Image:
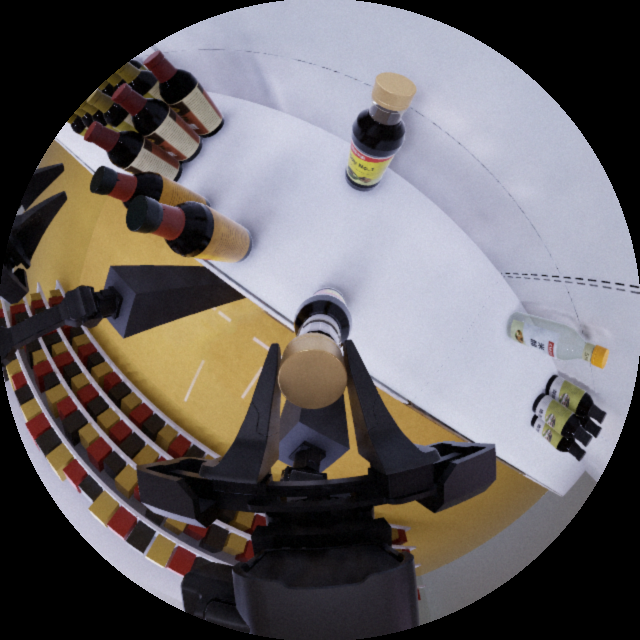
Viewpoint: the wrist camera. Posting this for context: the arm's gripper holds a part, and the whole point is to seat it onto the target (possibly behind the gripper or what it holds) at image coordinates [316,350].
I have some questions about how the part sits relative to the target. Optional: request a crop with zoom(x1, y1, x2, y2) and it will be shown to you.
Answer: zoom(260, 300, 370, 410)
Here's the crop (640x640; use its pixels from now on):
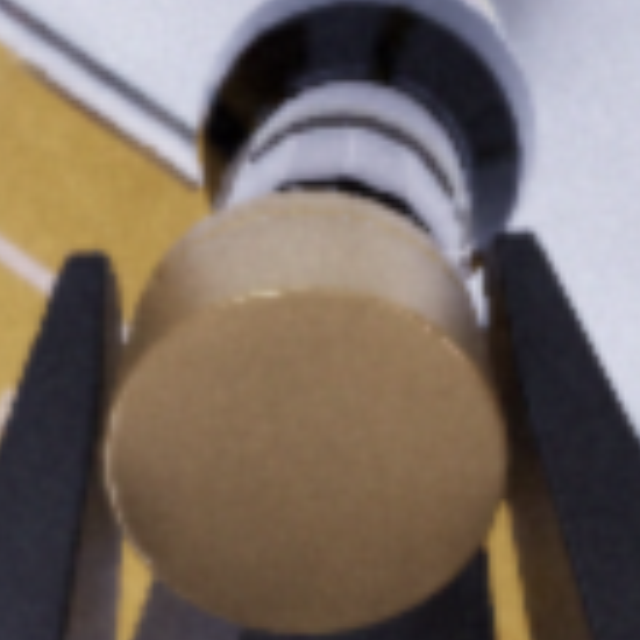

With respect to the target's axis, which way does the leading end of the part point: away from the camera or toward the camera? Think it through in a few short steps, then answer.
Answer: Leading end at (306, 356)
20 mm back along its center line: (313, 453)
If it were straight, that would be at (291, 438)
The difference has a component of 12.8 px away from the camera
At about 9.74 px/mm, that's 12.8 / 9.74 = 1.3 mm
Its rear end leans asin(1.3 / 20) = 4° that way, so its leading end points toward the camera
Answer: Toward

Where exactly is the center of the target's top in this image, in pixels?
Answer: (330, 295)

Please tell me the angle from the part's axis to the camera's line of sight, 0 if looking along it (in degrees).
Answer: 27°

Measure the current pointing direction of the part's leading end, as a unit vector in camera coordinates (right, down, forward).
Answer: [-0.06, -0.28, 0.96]

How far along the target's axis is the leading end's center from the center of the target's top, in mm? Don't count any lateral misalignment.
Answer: 19.3 mm

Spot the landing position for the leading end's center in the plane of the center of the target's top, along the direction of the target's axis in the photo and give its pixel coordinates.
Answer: (317, 296)
